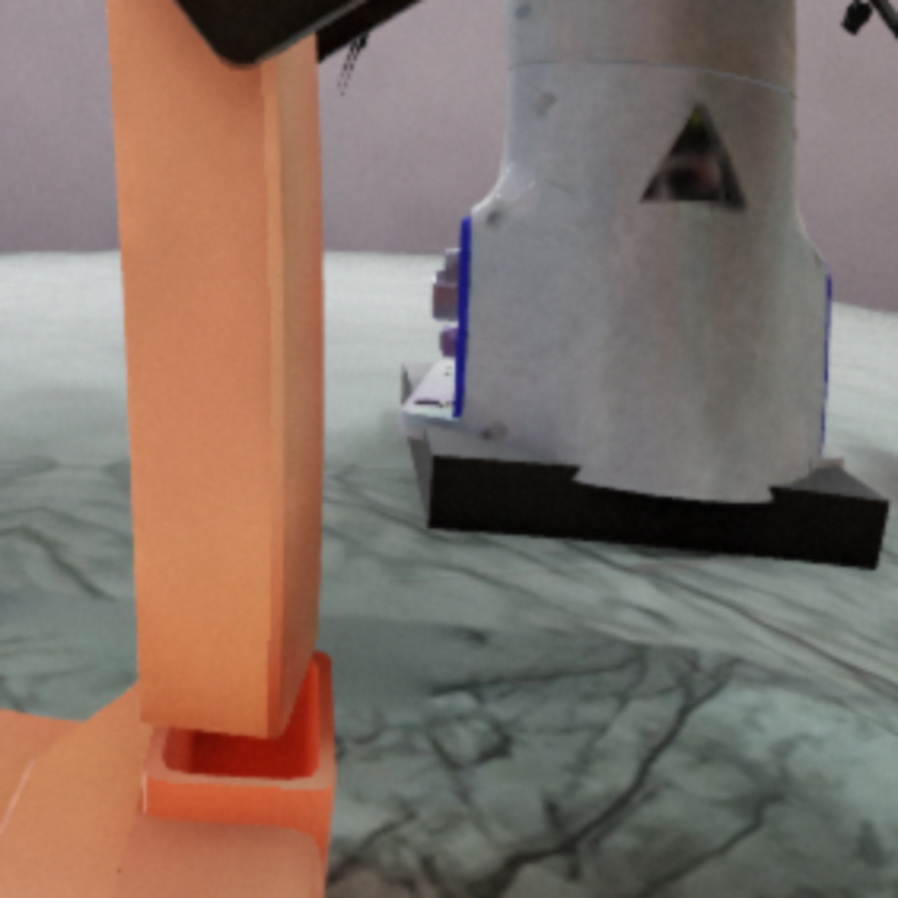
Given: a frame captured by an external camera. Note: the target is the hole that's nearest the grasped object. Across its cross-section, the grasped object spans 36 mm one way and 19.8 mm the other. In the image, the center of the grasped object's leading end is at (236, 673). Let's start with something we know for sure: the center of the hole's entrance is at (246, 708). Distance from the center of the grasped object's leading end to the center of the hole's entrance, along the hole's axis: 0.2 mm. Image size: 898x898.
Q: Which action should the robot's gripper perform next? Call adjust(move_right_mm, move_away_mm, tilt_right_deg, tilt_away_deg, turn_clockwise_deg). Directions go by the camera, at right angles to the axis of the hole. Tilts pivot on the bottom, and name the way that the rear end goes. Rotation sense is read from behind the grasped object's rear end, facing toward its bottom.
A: adjust(1.6, -10.4, 1, 0, -9)
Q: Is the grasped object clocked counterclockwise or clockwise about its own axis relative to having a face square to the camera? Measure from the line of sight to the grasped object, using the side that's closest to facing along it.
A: clockwise
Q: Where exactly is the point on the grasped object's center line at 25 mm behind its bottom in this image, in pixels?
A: (236, 508)
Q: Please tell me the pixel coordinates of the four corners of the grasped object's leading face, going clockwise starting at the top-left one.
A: (200, 620), (319, 631), (281, 739), (135, 722)
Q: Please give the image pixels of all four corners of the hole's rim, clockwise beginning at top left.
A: (186, 649), (318, 655), (321, 782), (156, 773)
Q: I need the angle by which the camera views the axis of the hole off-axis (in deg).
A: 62
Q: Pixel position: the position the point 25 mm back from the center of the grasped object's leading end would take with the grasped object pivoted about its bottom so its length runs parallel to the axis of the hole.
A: (239, 509)
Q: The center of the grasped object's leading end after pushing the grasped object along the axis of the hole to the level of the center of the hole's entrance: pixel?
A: (236, 674)
